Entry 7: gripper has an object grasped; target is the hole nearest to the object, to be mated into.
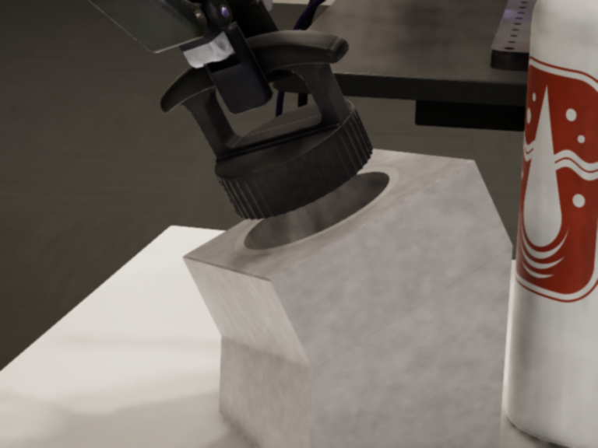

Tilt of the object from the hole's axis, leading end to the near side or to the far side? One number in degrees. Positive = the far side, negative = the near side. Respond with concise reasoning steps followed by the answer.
If it were straight, the object would be seen about 76° from end-on
It's seen about 72° from end-on
Its rear end leans 76 - 72 = 4° to the near side, so its leading end points to the far side
Final answer: 4
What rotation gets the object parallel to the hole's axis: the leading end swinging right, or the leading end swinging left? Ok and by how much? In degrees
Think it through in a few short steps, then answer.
Leading end at (304, 179)
30 mm back along its center line: (275, 122)
If it were straight, that would be at (276, 120)
The difference has a component of 1.4 px left
At about 2.25 px/mm, that's 1.4 / 2.25 = 0.6 mm
Its rear end leans asin(0.6 / 30) = 1° that way, so its leading end points right
Final answer: left, 1°
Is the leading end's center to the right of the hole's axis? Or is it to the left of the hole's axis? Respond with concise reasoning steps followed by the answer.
Leading end at (304, 179), hole at (316, 210)
Gap along the axis ≈ 15.3 mm
Pushed straight in, it lands at (318, 209)
Its miss has a component of 2.4 px right
Scale that way ≈ 2.22 px/mm
Offset = 2.4 / 2.22 = 1.1 mm
Final answer: right
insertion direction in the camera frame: [0.42, 0.87, 0.26]
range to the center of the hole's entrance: 95.4 cm
